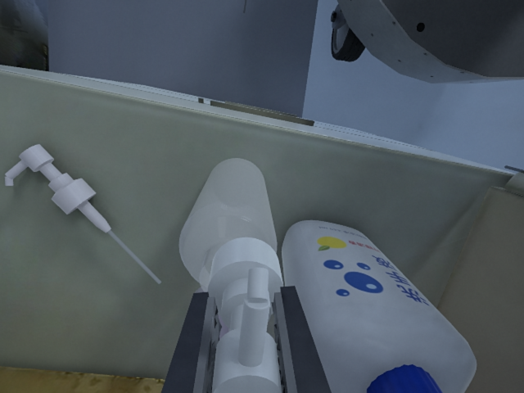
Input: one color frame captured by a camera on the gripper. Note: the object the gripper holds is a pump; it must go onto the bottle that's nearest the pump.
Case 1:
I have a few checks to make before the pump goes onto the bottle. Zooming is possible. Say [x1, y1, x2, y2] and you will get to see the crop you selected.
[80, 143, 330, 393]
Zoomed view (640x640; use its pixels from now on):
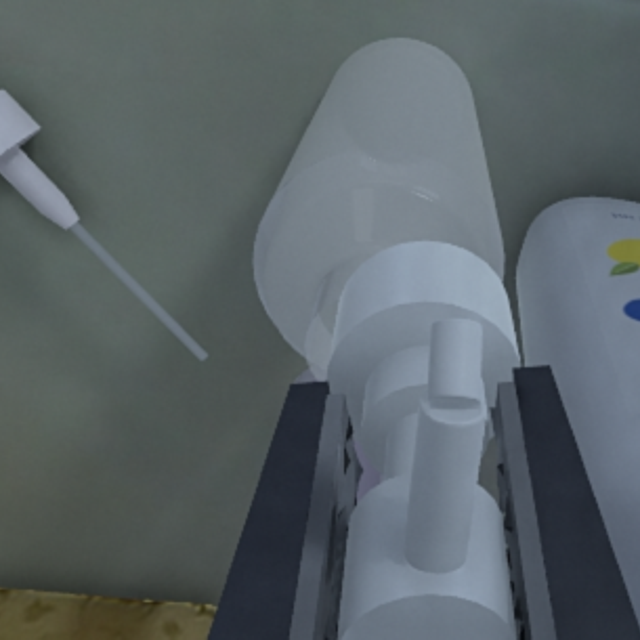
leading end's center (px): (424, 314)
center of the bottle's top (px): (375, 302)
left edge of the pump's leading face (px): (337, 310)
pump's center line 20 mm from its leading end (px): (426, 405)
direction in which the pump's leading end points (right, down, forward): [-0.06, -0.33, 0.94]
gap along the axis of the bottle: 15 mm
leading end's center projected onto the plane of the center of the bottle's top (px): (424, 267)
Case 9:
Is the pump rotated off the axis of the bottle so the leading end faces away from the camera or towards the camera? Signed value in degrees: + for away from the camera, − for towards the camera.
-1.3
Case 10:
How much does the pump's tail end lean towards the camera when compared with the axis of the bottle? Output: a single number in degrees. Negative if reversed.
-1.3
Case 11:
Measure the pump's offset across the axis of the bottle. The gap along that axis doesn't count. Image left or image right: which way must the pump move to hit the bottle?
Image left
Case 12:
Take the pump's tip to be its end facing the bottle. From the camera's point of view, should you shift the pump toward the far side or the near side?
The far side
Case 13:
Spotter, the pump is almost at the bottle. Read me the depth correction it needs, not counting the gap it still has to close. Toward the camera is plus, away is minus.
-7 mm
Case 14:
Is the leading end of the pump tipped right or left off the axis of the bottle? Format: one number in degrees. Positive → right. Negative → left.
-1.2
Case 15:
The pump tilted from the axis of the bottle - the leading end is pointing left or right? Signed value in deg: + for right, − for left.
-1.2
